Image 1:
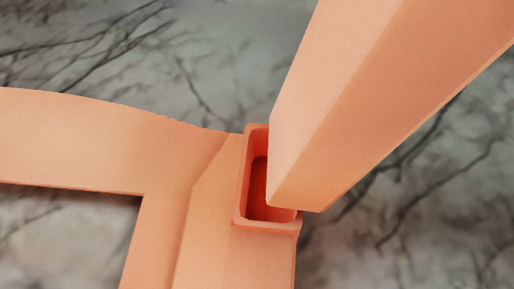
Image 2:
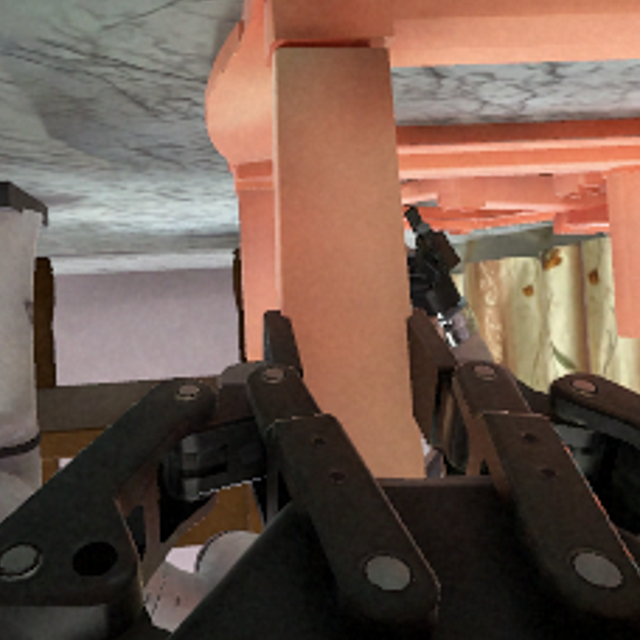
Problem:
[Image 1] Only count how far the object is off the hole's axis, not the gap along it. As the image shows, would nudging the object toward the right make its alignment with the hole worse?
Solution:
Yes

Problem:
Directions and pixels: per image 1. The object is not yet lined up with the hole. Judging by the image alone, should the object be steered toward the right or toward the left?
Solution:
Toward the left

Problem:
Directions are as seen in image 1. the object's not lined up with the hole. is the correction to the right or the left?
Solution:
to the left

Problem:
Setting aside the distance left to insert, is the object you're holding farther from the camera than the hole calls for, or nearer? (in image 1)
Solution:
Farther

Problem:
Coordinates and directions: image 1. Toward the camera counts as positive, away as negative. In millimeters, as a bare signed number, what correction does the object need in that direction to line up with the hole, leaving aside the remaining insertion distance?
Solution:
2

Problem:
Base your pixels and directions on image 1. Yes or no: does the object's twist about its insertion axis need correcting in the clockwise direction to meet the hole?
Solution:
Yes

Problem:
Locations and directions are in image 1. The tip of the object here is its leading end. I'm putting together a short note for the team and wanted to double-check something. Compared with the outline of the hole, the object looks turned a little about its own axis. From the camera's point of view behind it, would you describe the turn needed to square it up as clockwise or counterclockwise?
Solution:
Clockwise

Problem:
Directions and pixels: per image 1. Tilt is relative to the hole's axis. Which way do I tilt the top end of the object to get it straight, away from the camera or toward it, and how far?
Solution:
Toward the camera, 3.3 degrees

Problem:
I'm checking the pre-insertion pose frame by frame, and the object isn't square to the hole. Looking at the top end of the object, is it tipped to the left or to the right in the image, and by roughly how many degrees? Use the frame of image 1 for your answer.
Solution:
To the right, about 13.3°

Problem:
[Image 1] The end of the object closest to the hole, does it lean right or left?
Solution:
It leans left.

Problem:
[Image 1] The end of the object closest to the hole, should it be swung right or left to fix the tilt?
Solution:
It should be swung right.
